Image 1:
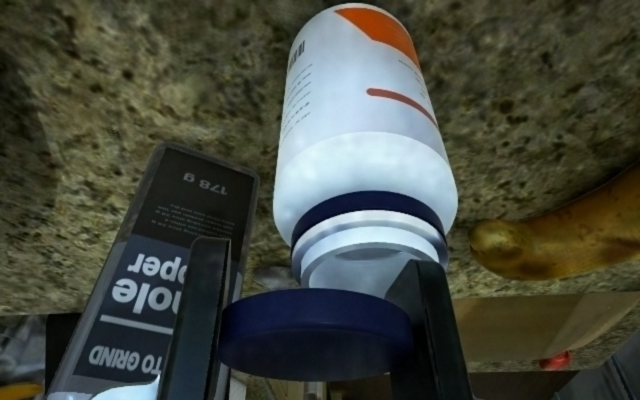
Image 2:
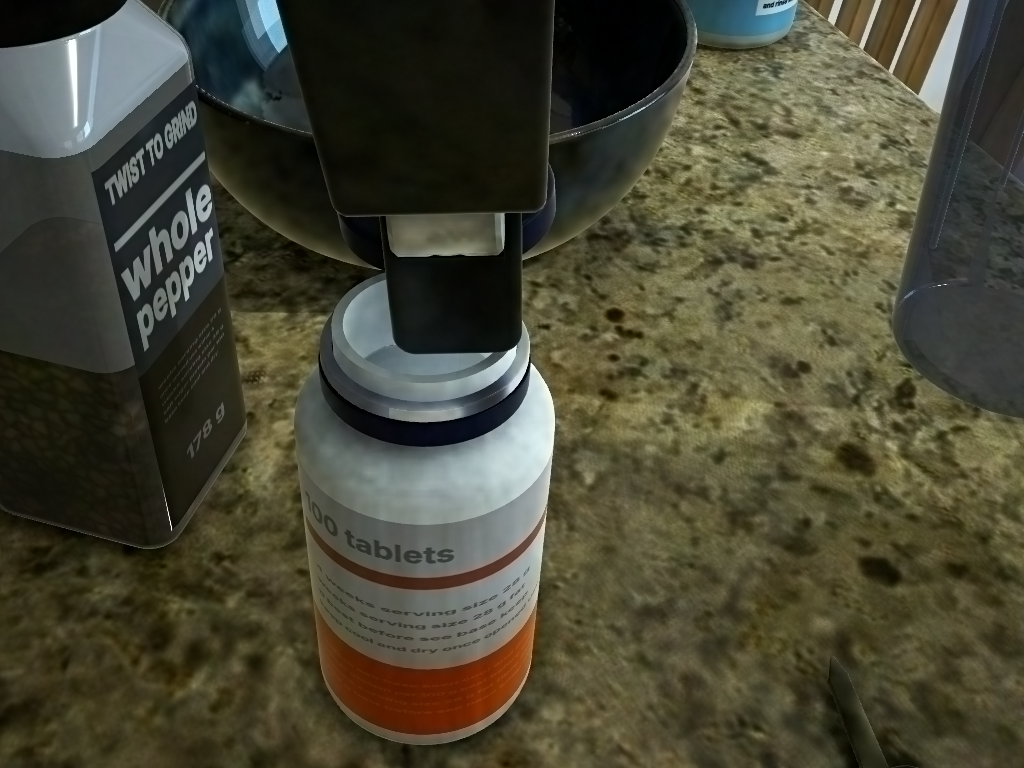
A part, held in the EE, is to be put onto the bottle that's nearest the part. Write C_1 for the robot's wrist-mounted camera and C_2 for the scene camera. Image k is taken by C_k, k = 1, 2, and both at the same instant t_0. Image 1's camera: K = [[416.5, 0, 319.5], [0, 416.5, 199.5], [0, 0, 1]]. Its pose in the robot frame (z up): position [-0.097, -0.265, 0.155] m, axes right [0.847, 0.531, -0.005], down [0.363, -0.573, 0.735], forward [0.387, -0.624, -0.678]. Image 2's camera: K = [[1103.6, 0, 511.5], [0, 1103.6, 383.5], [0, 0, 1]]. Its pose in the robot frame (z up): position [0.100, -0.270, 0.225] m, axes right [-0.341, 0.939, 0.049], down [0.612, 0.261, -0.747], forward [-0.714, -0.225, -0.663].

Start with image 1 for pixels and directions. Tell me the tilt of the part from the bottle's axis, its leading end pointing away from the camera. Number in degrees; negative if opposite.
-7
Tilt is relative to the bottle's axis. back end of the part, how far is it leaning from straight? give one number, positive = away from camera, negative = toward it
+7°
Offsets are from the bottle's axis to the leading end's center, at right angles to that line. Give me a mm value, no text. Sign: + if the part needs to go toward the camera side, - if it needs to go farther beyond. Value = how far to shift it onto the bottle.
-7
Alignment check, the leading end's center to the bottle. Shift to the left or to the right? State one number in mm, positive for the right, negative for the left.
13
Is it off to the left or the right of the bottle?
left
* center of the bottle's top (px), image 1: (370, 284)
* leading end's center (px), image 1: (314, 326)
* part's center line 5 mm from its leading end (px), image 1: (313, 351)
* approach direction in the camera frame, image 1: [0.01, -0.73, 0.68]
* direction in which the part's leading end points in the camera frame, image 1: [0.00, -0.81, 0.59]
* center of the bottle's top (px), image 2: (425, 321)
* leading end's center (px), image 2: (448, 213)
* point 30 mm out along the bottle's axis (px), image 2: (424, 174)
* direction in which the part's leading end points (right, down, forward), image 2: [0.07, 0.73, 0.68]
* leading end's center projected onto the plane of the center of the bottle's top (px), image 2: (447, 275)
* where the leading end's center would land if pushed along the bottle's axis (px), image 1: (315, 269)
